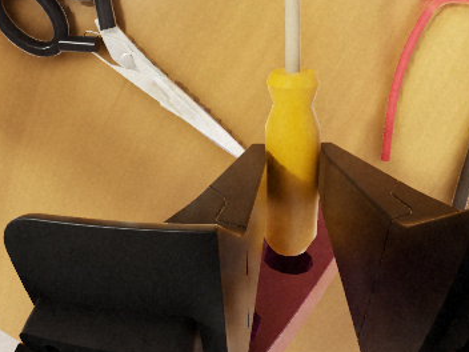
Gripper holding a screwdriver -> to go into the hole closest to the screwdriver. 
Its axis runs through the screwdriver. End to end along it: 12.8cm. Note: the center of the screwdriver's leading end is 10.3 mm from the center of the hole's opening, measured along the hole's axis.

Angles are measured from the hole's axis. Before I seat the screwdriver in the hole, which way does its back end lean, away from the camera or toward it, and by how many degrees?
Toward the camera, by 5 degrees.

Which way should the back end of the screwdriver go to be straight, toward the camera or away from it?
Away from the camera, by 5°.

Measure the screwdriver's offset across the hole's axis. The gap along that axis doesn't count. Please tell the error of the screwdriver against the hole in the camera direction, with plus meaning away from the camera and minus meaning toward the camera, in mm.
-8.4 mm

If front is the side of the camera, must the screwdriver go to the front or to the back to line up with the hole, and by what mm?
To the back, 8.4 mm.

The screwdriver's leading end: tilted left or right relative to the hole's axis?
right

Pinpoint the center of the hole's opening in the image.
(287, 258)

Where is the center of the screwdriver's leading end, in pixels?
(289, 247)

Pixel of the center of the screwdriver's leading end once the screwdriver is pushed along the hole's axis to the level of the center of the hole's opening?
(282, 270)

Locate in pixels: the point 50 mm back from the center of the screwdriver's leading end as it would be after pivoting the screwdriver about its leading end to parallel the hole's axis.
(326, 101)
